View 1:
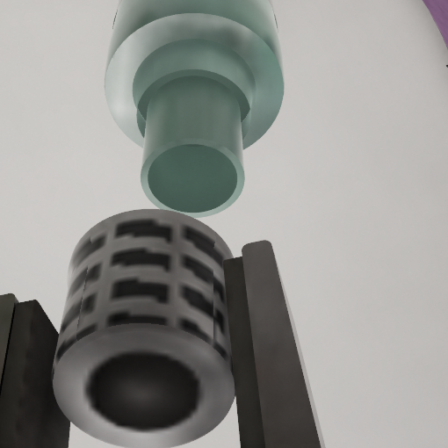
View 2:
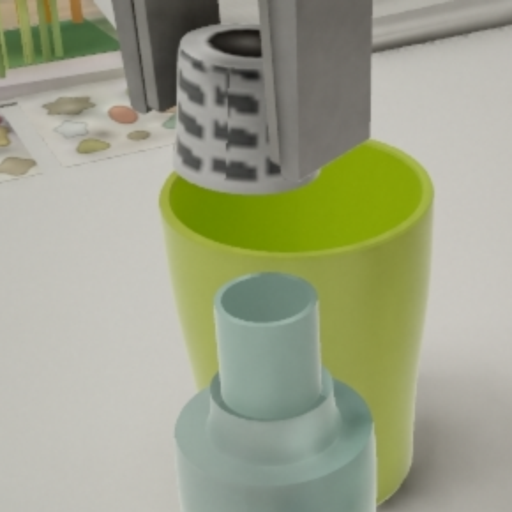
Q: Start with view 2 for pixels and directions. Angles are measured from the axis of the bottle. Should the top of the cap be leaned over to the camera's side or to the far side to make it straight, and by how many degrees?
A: To the camera's side, 3 degrees.

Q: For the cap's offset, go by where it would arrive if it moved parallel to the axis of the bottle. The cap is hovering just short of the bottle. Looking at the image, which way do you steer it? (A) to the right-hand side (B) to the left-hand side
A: A

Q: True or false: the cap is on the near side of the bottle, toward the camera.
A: False

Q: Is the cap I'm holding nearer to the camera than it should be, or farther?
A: It's farther than it should be.

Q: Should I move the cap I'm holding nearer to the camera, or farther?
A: I should move it nearer.

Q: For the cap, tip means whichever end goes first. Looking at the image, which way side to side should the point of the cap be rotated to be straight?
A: Right
